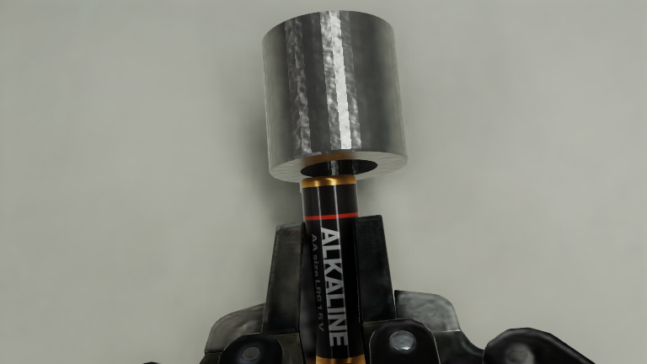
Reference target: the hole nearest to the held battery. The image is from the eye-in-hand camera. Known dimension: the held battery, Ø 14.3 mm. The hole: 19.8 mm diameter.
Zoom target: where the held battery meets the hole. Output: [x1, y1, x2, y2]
[170, 104, 430, 364]
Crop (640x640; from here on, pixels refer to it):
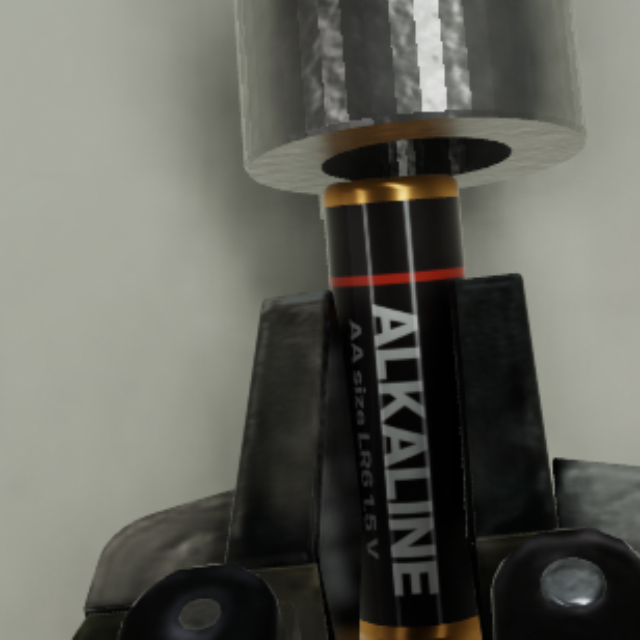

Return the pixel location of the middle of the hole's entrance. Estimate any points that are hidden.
x=416, y=160

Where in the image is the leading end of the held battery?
x=389, y=179

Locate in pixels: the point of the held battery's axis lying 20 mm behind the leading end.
x=405, y=373

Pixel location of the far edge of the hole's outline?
x=417, y=180

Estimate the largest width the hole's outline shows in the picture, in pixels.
191

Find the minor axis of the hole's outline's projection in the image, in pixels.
41

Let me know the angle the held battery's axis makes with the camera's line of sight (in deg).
88

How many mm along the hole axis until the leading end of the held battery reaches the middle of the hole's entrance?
1 mm

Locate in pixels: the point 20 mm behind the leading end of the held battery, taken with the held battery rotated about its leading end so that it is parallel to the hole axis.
x=405, y=373

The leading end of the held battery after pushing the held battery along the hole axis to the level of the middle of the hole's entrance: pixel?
x=388, y=166

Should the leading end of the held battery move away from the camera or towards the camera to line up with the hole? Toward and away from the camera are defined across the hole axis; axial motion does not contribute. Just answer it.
towards

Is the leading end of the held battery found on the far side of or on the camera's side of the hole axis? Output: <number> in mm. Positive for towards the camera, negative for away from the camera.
-2

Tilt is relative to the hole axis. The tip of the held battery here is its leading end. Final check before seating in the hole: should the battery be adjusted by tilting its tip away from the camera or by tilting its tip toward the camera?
It should be adjusted by tilting its tip 10° away from the camera.

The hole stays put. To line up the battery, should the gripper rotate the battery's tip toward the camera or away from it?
Rotate the tip 10° away from the camera.
